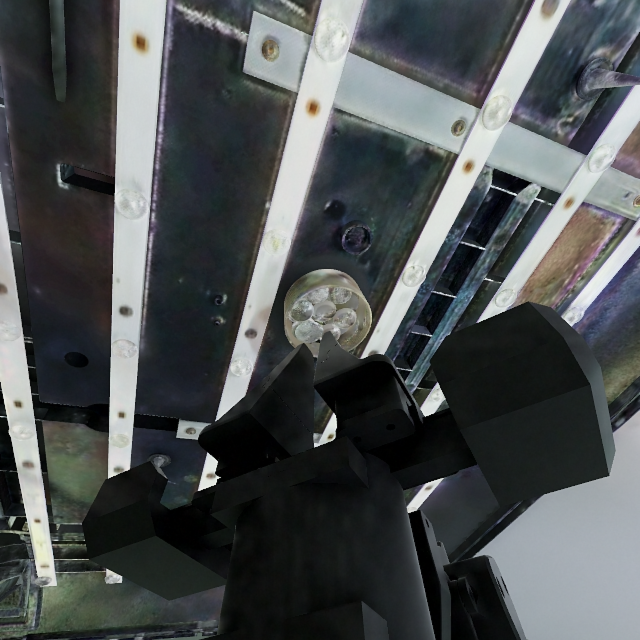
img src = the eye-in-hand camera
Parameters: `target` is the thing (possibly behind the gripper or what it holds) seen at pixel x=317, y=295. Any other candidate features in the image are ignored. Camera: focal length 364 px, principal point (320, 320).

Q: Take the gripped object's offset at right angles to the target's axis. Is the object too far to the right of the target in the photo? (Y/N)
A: N

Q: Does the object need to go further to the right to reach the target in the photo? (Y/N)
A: Y

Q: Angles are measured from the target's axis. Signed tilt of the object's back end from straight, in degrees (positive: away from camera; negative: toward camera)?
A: +11°

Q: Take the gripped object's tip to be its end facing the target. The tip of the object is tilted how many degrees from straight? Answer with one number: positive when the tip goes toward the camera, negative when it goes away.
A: +11°

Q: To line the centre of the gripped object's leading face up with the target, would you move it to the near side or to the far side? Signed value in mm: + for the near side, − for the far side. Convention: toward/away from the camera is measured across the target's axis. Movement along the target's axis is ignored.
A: 4

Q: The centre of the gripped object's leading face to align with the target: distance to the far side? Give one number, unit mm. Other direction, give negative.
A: -4

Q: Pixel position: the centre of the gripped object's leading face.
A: (309, 330)

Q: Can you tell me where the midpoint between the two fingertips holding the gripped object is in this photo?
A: (318, 341)

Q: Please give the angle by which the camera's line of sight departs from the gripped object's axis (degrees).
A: 48

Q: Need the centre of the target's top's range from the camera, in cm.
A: 22.3 cm

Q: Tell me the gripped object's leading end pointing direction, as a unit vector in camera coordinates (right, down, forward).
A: [-0.13, -0.72, 0.68]

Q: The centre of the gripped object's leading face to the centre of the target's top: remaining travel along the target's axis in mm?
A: 28 mm

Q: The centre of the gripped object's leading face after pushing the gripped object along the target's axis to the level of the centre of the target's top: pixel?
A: (303, 303)

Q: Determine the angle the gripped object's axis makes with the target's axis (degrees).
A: 11
